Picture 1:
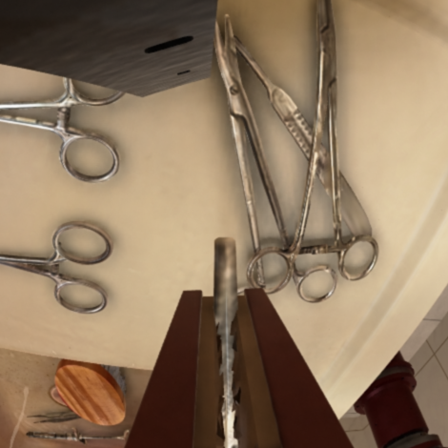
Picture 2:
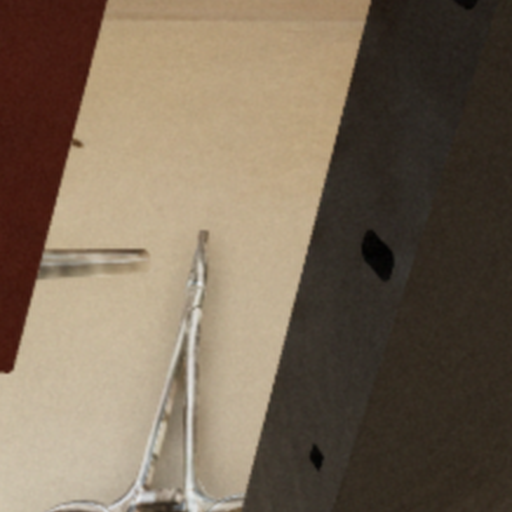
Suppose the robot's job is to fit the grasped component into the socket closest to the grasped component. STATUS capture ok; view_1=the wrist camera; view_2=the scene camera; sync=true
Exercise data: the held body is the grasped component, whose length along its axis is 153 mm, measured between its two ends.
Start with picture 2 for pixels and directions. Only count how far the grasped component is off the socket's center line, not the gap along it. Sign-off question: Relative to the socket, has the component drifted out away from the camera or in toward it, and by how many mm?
In toward the camera, 1.4 mm
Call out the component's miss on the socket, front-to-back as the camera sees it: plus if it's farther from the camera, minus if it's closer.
-1.4 mm
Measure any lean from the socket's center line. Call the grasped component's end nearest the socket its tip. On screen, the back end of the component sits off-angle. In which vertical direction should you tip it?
Down
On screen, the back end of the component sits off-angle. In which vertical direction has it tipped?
Up
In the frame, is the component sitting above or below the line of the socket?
Above
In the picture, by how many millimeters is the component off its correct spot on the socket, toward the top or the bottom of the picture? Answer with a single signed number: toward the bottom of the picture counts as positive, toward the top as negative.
-1.7 mm
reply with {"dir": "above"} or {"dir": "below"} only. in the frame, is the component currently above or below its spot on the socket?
{"dir": "above"}
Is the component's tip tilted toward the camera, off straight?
Yes.
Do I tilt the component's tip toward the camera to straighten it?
No.
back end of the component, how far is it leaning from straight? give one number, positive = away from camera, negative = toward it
+15°
